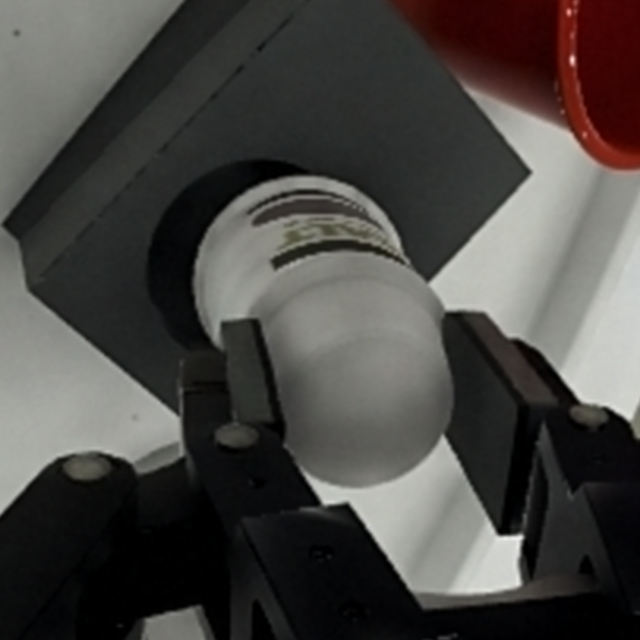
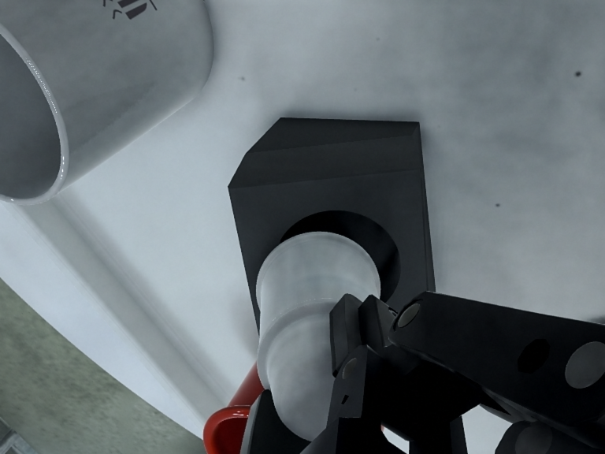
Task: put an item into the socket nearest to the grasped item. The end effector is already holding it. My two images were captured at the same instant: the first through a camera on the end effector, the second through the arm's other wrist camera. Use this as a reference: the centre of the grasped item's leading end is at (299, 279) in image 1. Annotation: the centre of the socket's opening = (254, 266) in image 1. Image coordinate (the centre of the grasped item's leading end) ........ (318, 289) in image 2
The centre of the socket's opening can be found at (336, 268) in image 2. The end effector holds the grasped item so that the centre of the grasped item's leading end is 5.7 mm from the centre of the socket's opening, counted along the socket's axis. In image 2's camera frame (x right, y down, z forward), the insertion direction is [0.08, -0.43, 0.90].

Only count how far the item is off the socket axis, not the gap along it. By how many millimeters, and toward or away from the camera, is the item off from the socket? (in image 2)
6.2 mm away from the camera.

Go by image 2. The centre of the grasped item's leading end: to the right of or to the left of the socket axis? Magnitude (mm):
6.2 mm left

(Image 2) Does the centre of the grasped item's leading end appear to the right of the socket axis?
No

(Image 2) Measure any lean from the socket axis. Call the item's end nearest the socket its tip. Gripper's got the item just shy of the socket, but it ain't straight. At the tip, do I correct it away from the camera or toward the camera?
Toward

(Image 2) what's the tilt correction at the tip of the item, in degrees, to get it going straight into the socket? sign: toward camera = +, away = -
+7°

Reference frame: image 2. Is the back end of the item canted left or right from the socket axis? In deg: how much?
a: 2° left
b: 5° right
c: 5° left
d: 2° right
b

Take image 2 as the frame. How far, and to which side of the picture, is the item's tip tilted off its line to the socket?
5° to the left
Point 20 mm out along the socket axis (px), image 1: (280, 295)
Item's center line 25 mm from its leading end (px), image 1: (320, 318)
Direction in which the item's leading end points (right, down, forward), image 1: [-0.02, -0.31, 0.95]
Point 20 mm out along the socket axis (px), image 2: (335, 297)
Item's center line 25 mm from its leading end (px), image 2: (321, 321)
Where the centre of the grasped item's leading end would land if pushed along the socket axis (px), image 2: (319, 281)
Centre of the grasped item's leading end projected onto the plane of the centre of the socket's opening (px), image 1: (291, 271)
